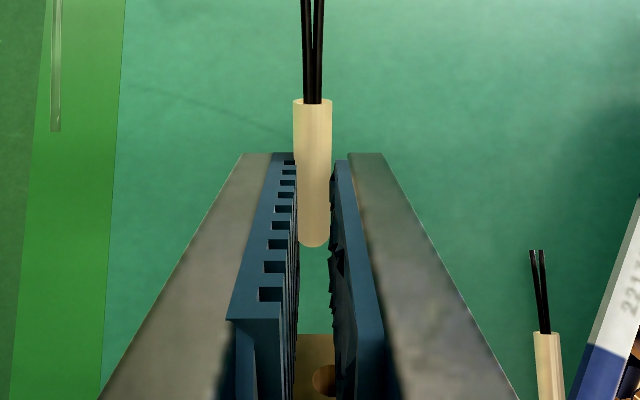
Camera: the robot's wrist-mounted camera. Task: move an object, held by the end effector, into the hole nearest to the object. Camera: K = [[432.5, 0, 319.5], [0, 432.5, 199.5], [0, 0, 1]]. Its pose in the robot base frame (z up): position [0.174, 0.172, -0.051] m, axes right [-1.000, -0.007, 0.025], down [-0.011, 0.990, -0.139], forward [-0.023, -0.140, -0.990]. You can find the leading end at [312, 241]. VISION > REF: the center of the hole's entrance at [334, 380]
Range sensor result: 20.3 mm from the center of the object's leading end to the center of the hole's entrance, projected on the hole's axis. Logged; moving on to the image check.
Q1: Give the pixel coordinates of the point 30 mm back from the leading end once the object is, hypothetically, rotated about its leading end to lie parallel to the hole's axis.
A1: [315, 50]

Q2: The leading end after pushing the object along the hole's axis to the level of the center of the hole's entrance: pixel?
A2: [311, 344]

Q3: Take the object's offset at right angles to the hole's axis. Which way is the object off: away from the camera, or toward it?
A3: away

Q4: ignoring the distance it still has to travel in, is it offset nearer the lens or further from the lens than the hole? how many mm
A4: further from the lens, 9 mm

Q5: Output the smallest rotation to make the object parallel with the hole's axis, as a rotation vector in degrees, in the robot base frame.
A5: [3, 0, -1]

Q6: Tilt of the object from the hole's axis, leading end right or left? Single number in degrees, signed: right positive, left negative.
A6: 1

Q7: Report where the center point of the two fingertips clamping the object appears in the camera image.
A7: [312, 219]

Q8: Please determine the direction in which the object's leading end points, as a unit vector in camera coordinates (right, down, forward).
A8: [-0.01, 0.93, 0.38]

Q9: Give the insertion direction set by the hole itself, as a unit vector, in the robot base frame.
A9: [0.00, 0.89, -0.45]

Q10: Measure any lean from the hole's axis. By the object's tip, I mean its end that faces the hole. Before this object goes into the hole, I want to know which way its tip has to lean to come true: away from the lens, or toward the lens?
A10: Toward the lens

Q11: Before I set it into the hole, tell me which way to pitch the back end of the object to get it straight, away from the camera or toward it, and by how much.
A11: Away from the camera by 3°
